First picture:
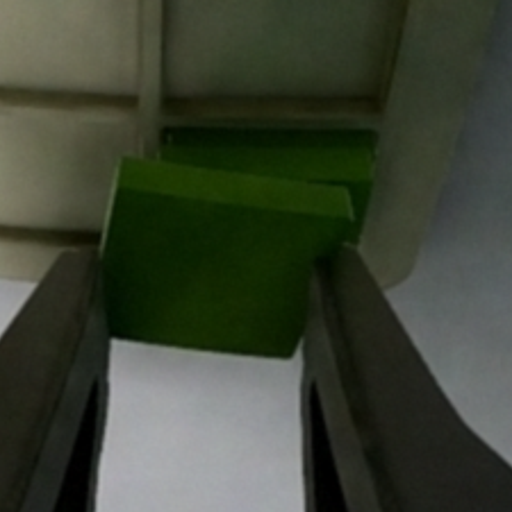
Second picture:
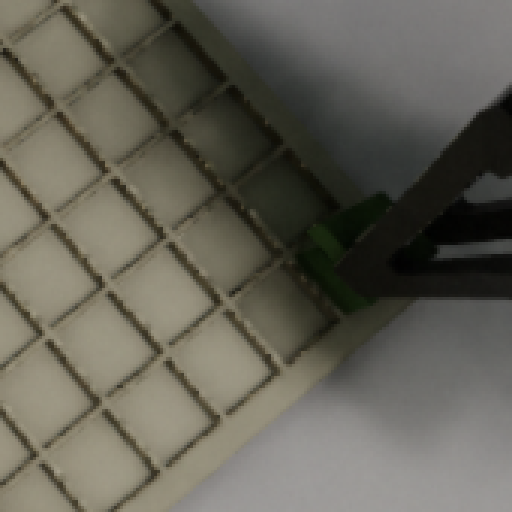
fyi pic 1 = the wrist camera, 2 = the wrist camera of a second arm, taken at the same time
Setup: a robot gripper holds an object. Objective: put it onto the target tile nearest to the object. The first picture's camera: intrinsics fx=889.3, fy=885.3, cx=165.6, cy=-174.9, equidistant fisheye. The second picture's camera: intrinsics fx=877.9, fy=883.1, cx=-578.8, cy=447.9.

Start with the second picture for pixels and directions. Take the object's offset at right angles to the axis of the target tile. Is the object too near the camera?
Yes
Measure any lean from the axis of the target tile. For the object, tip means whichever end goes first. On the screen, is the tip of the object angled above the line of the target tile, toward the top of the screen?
No
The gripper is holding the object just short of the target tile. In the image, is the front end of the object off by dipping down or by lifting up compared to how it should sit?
down
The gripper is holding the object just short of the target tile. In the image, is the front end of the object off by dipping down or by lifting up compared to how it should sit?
down
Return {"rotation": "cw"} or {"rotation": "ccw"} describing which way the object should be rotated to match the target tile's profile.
{"rotation": "ccw"}
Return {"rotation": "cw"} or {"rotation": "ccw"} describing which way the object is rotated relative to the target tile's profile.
{"rotation": "cw"}
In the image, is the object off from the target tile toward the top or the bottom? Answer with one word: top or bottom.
top
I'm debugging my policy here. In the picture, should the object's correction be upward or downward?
Downward
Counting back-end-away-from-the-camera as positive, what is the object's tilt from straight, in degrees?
-2 degrees
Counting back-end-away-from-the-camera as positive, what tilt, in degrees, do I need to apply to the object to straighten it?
2 degrees
